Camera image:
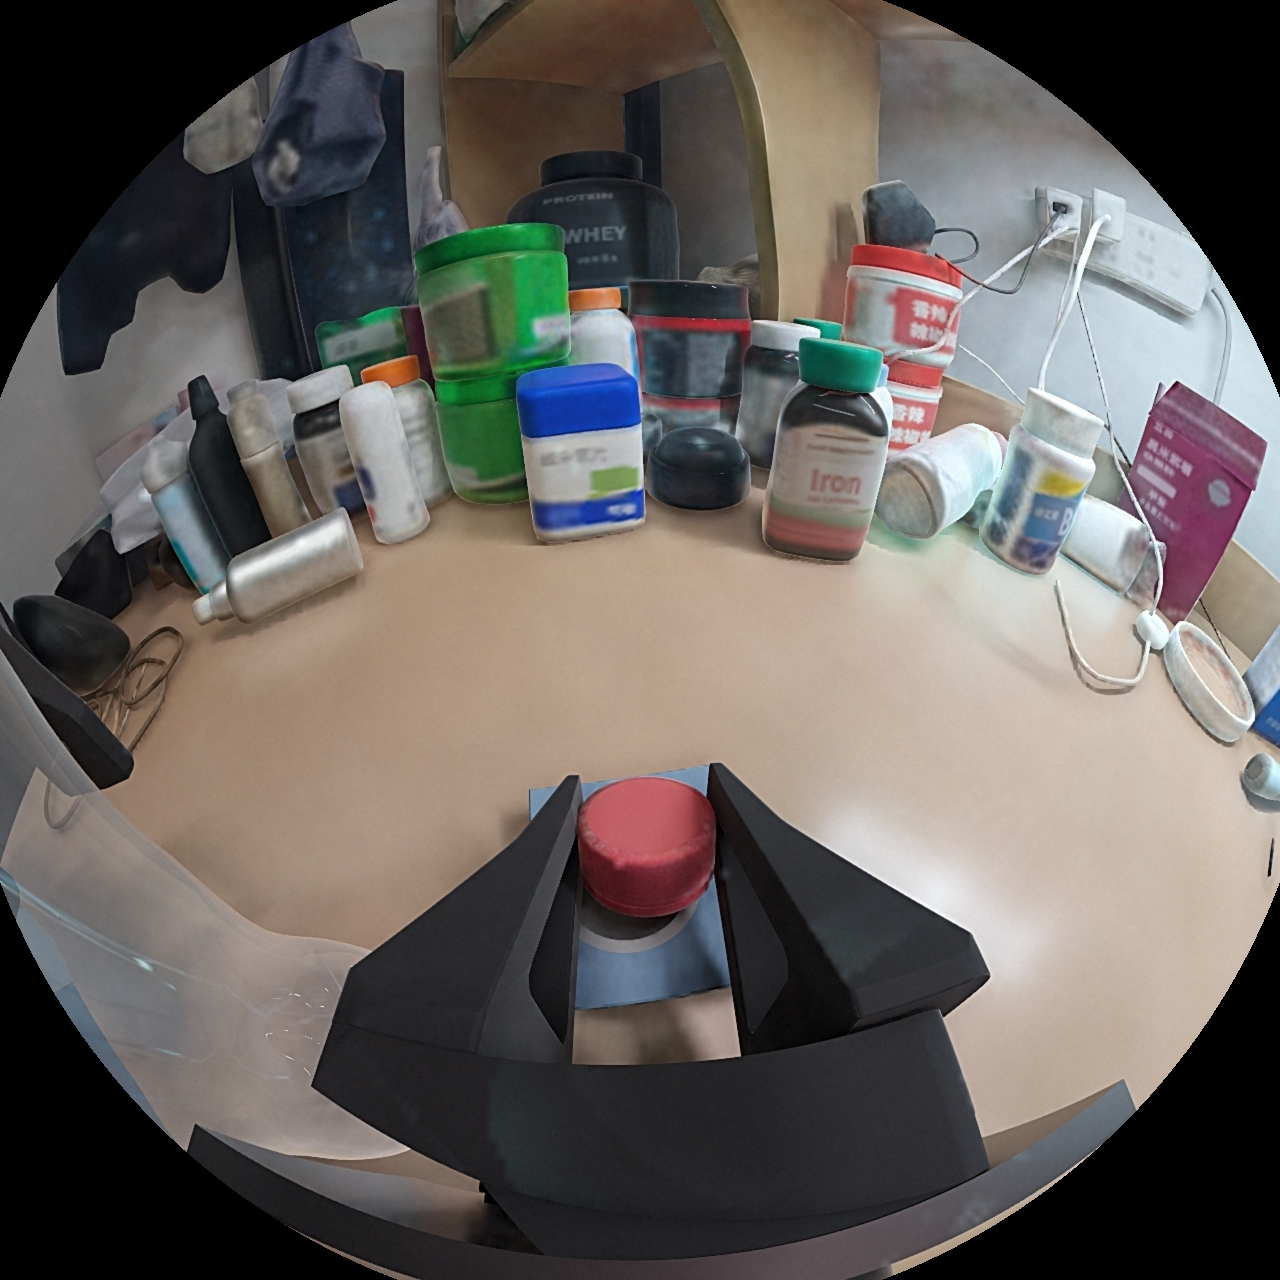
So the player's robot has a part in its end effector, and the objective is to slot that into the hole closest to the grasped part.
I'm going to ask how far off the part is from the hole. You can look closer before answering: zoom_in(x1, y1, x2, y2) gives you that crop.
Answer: zoom_in(440, 720, 770, 1050)
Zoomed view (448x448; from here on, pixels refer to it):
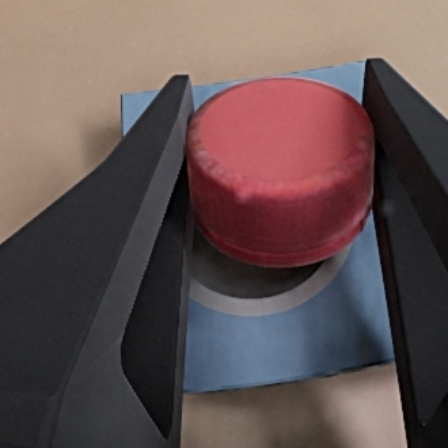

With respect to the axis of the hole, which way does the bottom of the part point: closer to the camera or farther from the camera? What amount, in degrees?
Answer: Closer, 26 deg

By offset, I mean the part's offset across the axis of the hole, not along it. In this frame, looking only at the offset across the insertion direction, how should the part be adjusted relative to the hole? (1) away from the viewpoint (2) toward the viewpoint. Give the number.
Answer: 1

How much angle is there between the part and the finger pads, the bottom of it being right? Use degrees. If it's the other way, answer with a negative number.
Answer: 0

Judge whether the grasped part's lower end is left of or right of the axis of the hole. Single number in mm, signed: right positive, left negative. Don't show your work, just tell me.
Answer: 6.2

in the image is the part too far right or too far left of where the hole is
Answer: too far right
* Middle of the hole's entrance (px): [251, 217]
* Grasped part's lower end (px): [281, 200]
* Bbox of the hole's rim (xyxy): [166, 142, 336, 298]
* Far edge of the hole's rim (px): [241, 142]
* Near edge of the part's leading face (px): [296, 267]
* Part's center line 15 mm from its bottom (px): [280, 139]
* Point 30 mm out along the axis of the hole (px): [239, 163]
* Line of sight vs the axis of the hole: 17 deg
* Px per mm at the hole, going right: 5.1
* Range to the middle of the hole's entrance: 13.1 cm
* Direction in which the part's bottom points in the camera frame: [0.03, 0.95, 0.32]
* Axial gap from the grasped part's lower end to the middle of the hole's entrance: 12.1 mm
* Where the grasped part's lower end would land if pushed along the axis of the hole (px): [283, 218]
